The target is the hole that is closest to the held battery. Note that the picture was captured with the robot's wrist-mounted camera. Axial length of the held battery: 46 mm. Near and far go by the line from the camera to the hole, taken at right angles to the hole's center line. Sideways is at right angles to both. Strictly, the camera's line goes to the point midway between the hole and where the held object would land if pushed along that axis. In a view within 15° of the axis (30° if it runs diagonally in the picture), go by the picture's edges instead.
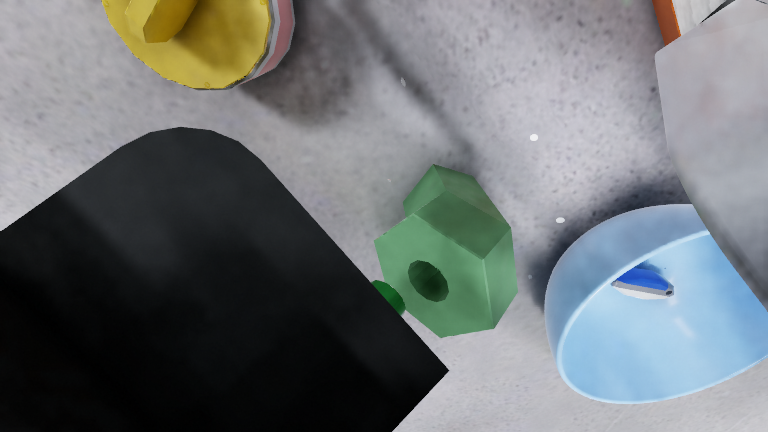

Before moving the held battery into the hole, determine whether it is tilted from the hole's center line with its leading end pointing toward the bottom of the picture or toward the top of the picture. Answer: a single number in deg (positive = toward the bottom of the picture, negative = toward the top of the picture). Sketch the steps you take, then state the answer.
Leading end at (389, 295)
10 mm back along its center line: (372, 314)
If it were straight, that would be at (371, 311)
The difference has a component of 2.7 px toward the bottom of the picture
At about 2.86 px/mm, that's 2.7 / 2.86 = 0.9 mm
Its tail end leans asin(0.9 / 10) = 5° that way, so its leading end points toward the top of the picture
Final answer: -5
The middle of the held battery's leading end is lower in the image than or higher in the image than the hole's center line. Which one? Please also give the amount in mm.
Higher, 6.2 mm
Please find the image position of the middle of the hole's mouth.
(427, 281)
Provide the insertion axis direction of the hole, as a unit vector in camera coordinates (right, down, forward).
[0.64, -0.41, 0.65]
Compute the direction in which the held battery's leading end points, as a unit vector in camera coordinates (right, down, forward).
[0.60, -0.53, 0.60]
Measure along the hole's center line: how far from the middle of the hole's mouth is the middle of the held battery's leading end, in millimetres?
18.4 mm
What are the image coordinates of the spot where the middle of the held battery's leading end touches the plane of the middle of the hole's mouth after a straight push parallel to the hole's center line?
(416, 270)
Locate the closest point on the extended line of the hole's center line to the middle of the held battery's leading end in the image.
(400, 308)
